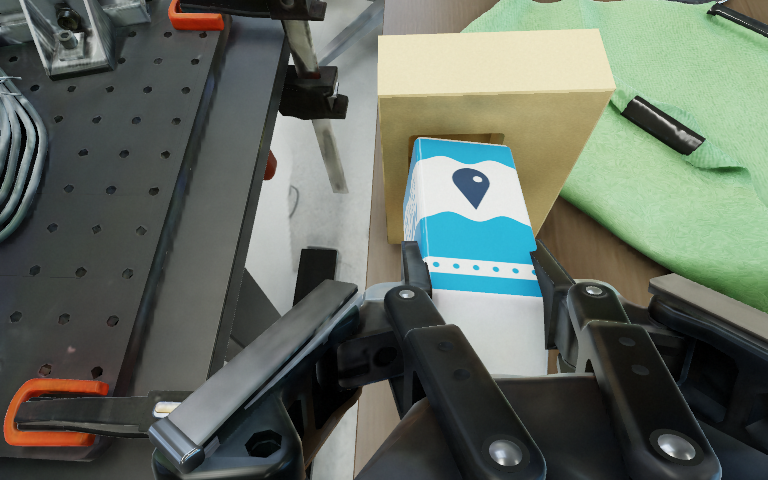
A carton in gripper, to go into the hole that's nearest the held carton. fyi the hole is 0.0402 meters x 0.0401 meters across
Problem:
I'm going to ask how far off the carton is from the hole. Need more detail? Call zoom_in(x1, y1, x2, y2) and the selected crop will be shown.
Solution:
zoom_in(170, 20, 600, 450)
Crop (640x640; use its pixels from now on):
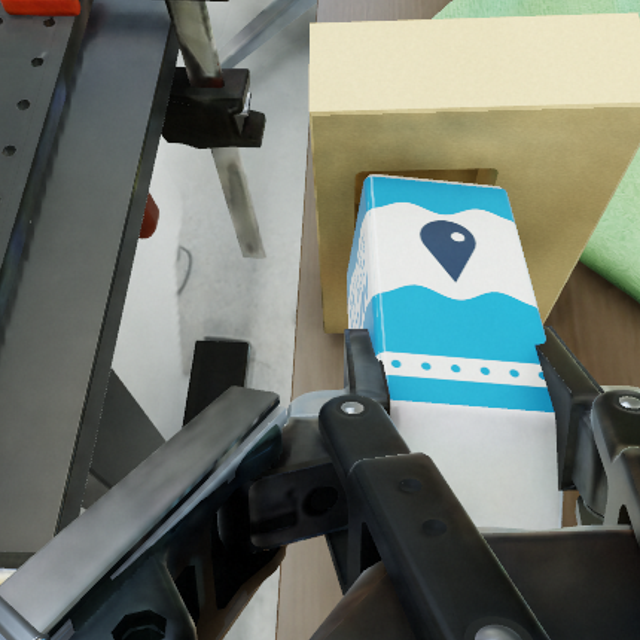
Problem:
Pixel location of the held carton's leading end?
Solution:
(421, 231)
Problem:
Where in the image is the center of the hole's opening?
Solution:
(420, 213)
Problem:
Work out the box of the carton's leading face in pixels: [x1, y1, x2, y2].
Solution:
[346, 170, 505, 283]
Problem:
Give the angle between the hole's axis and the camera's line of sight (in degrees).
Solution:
54
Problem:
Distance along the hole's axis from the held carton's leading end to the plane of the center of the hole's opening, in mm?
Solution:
9.8 mm
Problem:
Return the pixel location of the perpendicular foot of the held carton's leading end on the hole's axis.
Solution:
(423, 240)
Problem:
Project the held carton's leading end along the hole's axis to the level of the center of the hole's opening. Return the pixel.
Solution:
(418, 204)
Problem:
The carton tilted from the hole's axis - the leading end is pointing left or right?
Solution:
left
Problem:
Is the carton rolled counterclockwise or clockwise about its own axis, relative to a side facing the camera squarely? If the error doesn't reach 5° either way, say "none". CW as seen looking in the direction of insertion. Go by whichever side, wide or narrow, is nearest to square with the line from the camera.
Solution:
clockwise
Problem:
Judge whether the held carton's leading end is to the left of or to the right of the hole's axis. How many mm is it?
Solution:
0.4 mm left
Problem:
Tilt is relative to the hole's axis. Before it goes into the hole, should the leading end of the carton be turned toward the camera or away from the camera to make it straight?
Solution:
toward
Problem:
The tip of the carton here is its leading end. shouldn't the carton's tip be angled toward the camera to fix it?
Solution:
yes
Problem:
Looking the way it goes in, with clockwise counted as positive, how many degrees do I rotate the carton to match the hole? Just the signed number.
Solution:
-8
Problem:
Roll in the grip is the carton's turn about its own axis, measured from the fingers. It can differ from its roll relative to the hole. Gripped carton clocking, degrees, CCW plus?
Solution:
-7°
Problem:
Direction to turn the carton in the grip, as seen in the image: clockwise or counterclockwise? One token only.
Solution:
counterclockwise
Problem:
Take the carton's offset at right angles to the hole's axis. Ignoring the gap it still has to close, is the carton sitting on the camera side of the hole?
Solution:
Yes
